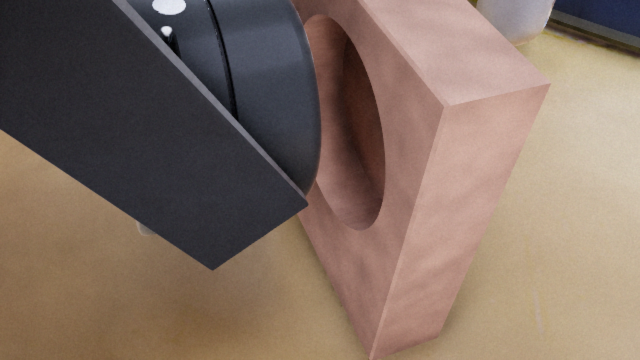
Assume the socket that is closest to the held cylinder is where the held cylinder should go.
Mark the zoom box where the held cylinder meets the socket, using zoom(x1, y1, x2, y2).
zoom(130, 0, 470, 340)
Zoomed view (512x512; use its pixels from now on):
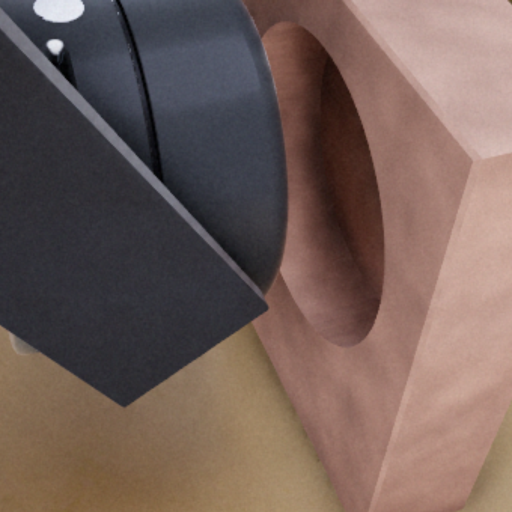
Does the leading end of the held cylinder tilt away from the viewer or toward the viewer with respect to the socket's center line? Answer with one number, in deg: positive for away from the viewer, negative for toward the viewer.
0
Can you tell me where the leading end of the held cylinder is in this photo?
(235, 142)
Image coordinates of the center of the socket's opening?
(306, 188)
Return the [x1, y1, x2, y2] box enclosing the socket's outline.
[248, 21, 384, 347]
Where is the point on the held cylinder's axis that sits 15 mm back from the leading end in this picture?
(147, 154)
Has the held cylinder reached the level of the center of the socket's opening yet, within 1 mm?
no
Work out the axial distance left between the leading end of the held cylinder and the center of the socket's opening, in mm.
11 mm
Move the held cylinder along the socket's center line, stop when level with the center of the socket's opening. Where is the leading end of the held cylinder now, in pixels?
(294, 130)
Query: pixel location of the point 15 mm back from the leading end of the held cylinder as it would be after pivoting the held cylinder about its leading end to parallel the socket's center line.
(148, 159)
